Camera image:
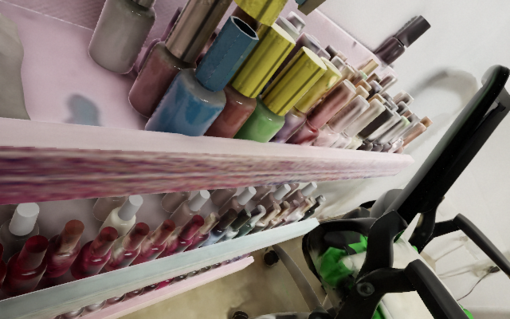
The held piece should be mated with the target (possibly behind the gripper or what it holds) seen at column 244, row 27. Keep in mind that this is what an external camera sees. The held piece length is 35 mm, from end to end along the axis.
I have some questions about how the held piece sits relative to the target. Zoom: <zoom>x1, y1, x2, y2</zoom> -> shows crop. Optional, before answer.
<zoom>190, 0, 290, 100</zoom>
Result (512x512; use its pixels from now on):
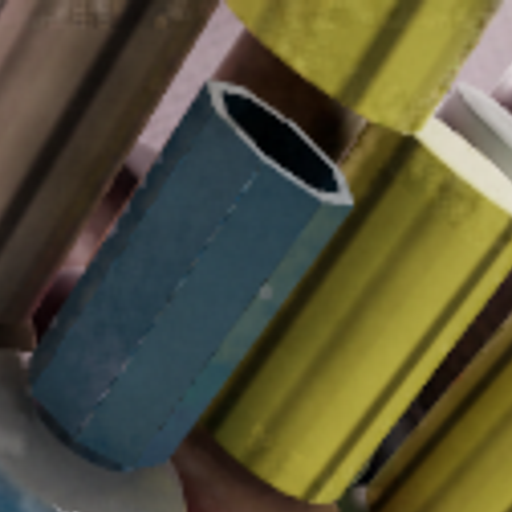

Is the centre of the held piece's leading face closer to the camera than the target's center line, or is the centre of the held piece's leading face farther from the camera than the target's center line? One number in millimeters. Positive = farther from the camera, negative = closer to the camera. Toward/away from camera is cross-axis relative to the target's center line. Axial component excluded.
-2.9

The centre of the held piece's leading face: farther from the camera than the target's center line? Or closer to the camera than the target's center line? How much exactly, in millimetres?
closer, 2.9 mm
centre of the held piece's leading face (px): (318, 54)
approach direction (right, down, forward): [-0.60, 0.61, 0.52]
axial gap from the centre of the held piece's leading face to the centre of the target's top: 8.2 mm
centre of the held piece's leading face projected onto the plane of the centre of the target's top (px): (262, 137)
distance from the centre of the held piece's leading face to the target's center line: 3.3 mm
